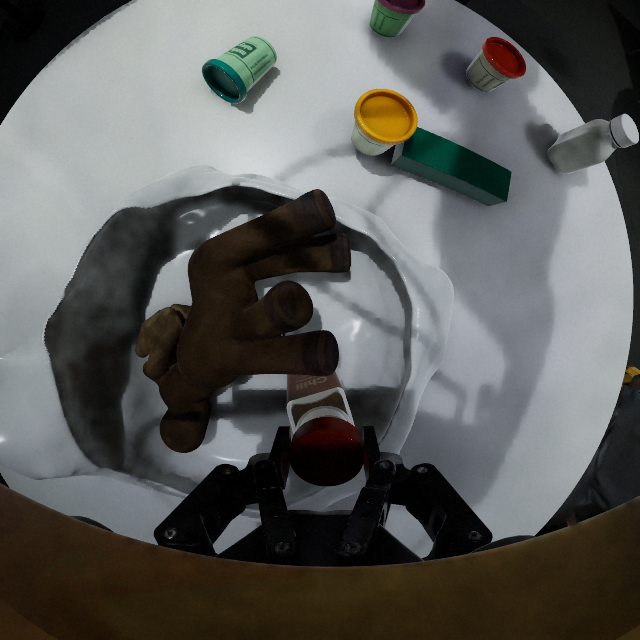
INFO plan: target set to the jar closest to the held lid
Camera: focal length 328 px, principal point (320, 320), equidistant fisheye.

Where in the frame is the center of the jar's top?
(326, 441)
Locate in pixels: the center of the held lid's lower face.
(327, 446)
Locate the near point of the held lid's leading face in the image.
(320, 416)
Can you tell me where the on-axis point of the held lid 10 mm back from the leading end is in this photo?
(326, 455)
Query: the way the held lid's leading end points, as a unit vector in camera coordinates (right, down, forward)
[0.05, -0.24, 0.97]
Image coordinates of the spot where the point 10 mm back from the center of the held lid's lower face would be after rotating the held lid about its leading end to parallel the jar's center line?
(329, 454)
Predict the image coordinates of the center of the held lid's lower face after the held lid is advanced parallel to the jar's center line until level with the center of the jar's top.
(326, 441)
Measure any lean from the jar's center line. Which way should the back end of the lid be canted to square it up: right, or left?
It should be canted right.
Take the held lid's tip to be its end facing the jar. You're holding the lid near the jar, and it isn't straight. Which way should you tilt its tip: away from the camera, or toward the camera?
away
